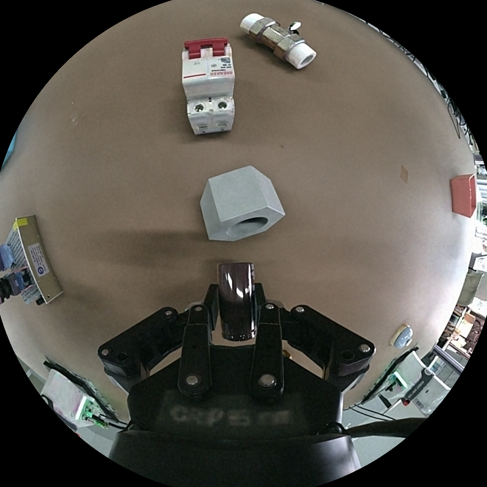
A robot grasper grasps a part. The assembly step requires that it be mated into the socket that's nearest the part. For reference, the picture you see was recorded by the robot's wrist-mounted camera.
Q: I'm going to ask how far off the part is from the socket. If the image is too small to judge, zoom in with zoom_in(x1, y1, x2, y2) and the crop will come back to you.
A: zoom_in(80, 160, 300, 380)
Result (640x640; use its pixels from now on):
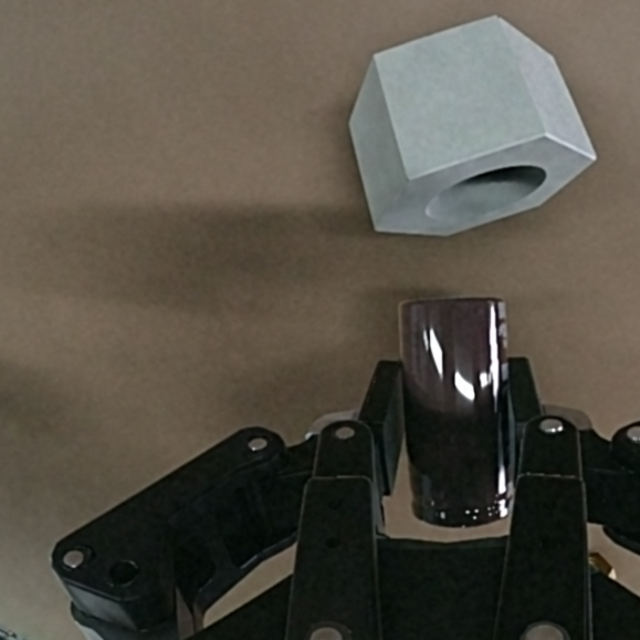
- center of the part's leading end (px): (451, 300)
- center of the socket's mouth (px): (486, 194)
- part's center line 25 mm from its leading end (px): (456, 390)
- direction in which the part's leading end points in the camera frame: [-0.05, -0.99, 0.16]
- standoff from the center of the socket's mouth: 18.9 mm
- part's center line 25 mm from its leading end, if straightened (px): (478, 387)
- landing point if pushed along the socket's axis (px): (432, 236)
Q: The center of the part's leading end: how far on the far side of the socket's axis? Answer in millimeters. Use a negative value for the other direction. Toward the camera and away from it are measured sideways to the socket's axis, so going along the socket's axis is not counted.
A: 21.7
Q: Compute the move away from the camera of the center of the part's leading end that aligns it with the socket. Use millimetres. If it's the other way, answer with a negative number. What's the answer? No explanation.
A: -21.7
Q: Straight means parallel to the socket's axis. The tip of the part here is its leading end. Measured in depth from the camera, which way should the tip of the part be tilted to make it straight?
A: Away from the camera
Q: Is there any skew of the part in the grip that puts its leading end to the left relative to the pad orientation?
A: yes
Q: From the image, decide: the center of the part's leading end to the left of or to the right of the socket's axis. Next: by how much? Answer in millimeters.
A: left, 16.8 mm
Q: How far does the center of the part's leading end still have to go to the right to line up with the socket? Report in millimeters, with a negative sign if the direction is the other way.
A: 16.8
